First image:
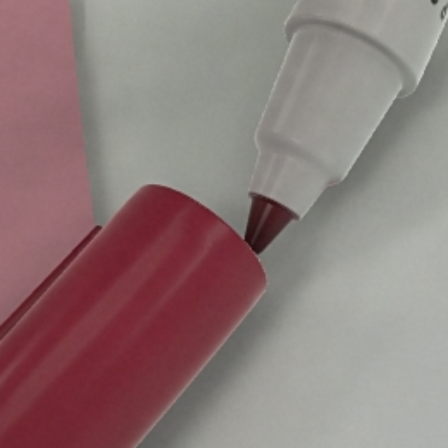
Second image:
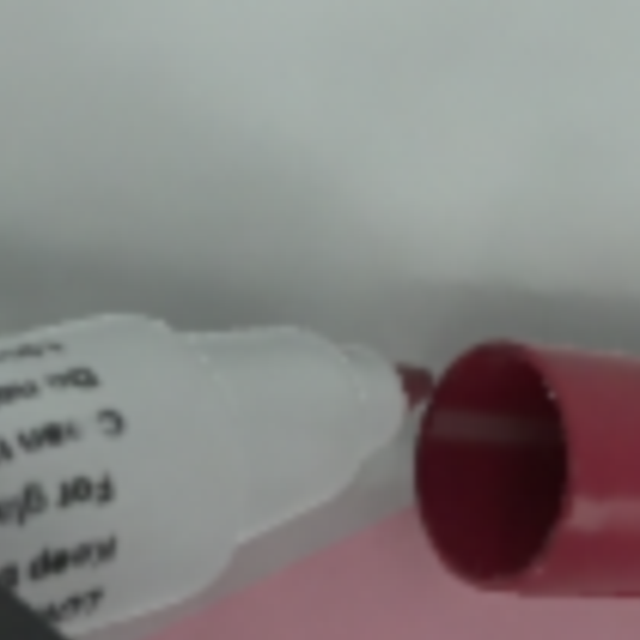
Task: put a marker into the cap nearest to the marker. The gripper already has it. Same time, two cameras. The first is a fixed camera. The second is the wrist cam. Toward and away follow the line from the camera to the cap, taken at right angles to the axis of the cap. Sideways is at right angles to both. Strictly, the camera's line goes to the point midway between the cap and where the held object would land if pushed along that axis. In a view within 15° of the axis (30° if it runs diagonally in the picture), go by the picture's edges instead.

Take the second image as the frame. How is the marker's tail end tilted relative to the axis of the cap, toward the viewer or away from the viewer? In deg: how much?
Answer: Toward, 11°
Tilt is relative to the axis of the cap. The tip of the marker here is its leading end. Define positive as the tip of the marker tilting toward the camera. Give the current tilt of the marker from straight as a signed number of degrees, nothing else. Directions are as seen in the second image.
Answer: -11
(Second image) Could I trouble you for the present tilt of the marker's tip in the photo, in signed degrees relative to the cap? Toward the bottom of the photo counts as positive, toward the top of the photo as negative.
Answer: -13°
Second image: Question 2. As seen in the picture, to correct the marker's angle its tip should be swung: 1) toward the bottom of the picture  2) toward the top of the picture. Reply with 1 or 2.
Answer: 1
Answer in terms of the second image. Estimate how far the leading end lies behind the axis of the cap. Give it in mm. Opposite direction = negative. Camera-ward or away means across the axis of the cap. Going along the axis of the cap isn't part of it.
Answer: 2.4
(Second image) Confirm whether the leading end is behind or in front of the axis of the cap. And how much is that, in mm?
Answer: Behind, 2.4 mm
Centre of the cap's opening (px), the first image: (201, 240)
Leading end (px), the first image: (247, 258)
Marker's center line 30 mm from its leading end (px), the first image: (366, 24)
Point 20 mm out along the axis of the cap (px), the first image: (310, 109)
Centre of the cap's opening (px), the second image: (490, 465)
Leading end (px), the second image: (434, 379)
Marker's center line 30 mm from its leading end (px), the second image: (78, 475)
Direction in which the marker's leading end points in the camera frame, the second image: [0.67, -0.10, 0.74]
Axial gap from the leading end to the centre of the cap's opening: 2.9 mm
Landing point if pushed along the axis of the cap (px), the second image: (470, 381)
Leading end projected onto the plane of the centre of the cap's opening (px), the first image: (231, 278)
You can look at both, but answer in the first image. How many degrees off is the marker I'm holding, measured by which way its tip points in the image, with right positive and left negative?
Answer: 11°
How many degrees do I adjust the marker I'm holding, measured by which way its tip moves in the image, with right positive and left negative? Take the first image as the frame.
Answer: -11°
